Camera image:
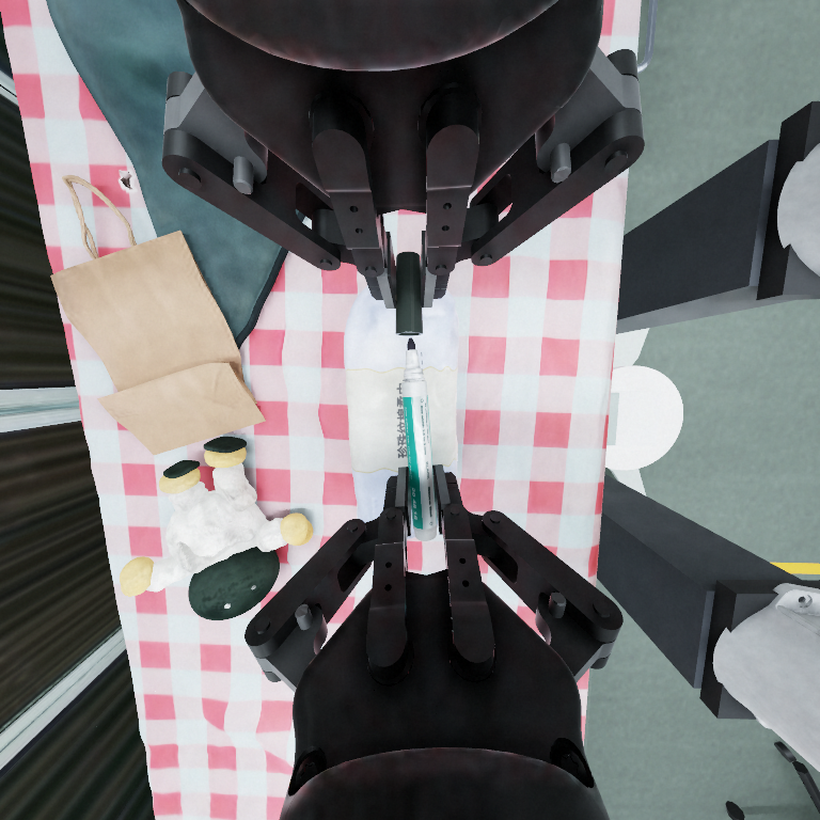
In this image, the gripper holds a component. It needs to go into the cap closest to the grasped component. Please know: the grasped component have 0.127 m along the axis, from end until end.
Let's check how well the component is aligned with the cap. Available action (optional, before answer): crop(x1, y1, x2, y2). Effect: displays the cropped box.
crop(350, 300, 460, 410)
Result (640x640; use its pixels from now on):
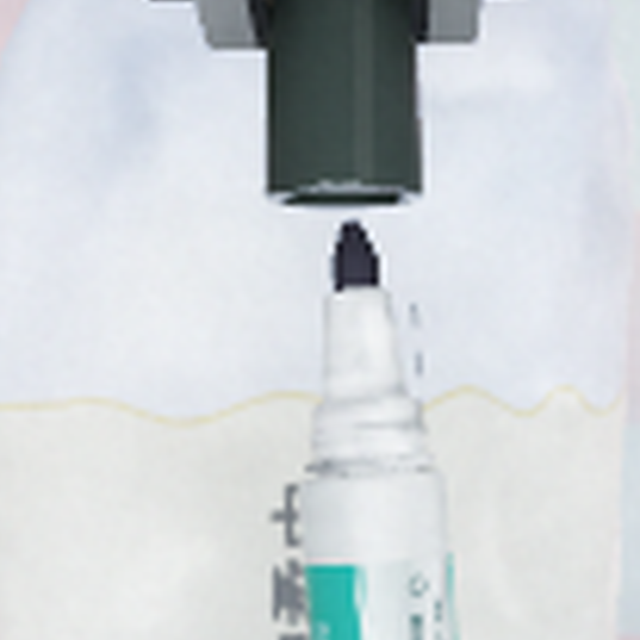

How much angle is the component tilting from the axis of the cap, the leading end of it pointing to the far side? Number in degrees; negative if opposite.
2

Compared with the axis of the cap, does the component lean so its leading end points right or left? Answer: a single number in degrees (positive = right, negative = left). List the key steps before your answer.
Leading end at [351, 219]
30 mm back along its center line: [373, 506]
If it were straight, that would be at [355, 507]
The difference has a component of 17.8 px right
At about 9.38 px/mm, that's 17.8 / 9.38 = 1.9 mm
Its tail end leans asin(1.9 / 30) = 4° that way, so its leading end points left
Final answer: -4

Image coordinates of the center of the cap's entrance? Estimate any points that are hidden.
[344, 199]

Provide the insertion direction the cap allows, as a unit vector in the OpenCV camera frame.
[-0.02, -0.99, -0.13]

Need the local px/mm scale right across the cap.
9.8

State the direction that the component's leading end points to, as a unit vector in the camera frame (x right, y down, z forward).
[-0.08, -0.99, -0.10]

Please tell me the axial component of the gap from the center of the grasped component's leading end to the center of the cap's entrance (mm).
1.5 mm

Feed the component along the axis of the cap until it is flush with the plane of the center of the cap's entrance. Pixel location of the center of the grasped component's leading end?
[350, 205]

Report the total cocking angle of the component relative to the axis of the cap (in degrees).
4°
